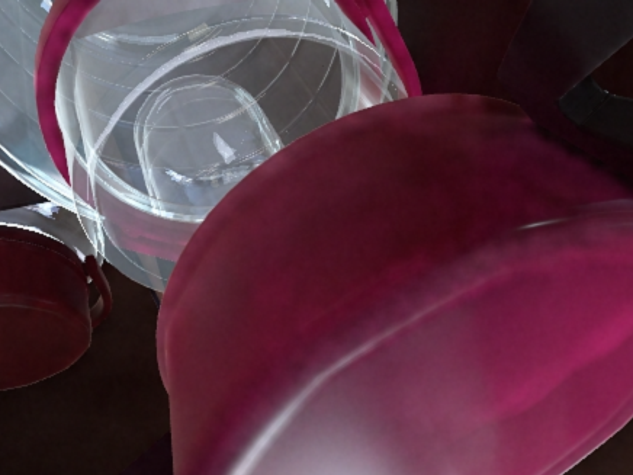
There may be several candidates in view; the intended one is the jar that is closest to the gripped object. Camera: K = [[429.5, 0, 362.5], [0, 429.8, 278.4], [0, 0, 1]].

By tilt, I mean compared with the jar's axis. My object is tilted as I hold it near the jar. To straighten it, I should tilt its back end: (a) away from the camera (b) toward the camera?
a
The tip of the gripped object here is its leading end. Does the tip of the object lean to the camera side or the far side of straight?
It leans to the far side, by 14°.
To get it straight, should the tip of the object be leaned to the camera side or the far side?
Lean it 14° to the camera side.
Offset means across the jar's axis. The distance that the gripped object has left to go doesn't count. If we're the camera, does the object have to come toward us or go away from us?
toward us
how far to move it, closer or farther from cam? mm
closer, 6.0 mm
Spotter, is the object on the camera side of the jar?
No
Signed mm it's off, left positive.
-13.6 mm
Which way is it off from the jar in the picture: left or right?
Right
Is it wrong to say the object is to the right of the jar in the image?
No
